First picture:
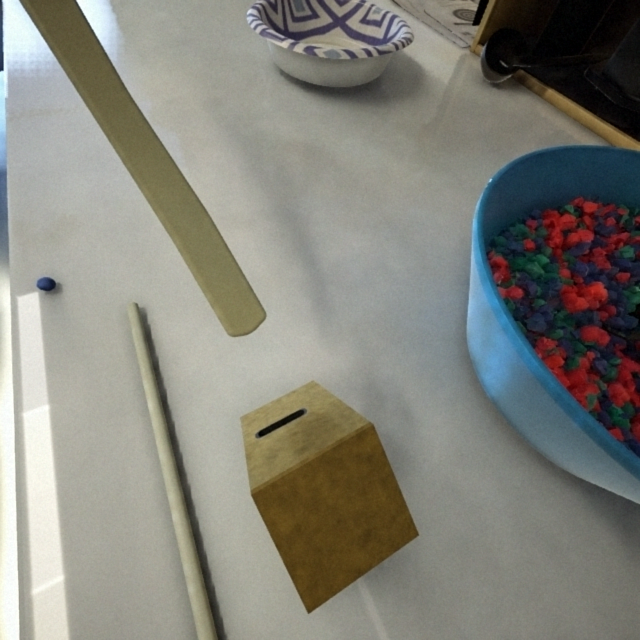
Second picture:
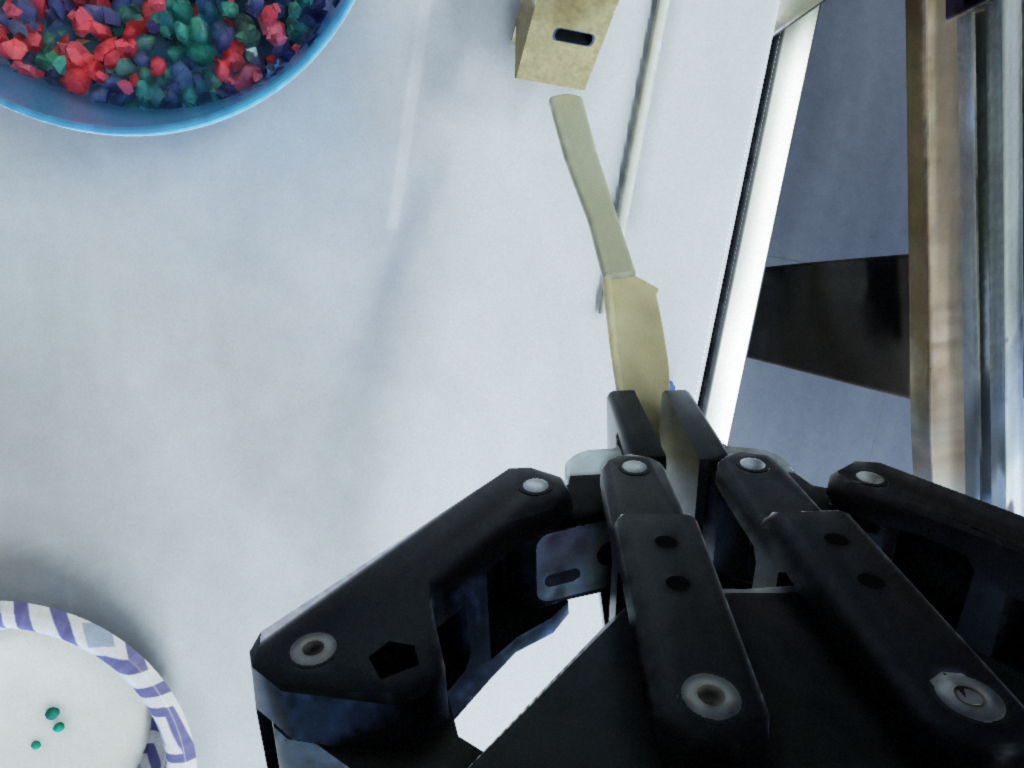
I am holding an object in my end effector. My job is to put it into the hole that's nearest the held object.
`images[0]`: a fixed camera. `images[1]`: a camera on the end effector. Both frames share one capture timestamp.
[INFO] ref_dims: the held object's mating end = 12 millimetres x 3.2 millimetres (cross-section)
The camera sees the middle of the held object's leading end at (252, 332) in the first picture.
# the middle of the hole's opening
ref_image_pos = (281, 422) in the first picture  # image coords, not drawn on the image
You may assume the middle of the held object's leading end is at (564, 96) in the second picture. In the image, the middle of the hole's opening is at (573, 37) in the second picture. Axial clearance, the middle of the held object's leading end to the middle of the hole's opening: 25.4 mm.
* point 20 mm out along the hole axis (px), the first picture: (251, 356)
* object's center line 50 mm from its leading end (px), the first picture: (149, 144)
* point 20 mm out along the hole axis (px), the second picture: (575, 78)
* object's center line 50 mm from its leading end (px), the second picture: (587, 197)
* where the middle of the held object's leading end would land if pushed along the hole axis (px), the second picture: (563, 43)
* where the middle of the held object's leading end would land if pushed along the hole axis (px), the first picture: (288, 414)
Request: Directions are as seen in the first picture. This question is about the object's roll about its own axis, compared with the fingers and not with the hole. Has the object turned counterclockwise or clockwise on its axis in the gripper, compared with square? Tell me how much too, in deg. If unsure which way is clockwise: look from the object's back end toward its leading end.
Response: clockwise, 4°
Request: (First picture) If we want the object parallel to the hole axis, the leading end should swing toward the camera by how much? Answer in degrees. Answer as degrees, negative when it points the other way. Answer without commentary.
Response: 9
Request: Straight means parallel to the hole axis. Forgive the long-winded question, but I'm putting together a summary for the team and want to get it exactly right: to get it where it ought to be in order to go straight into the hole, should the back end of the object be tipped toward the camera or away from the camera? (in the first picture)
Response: Away
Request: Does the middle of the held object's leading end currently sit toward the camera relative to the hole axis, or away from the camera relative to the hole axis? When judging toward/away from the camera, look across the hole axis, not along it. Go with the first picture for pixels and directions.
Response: away
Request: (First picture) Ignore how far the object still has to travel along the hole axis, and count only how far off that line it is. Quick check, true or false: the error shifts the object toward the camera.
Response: False
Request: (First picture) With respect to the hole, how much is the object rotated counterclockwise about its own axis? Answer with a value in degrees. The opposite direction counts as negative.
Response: 8
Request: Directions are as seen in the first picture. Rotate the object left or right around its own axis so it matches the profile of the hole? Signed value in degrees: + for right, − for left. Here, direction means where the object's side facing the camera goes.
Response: -8
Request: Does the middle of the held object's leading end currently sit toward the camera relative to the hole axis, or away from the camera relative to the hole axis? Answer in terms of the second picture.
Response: away
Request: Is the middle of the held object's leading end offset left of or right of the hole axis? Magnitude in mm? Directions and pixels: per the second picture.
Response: left, 3.8 mm
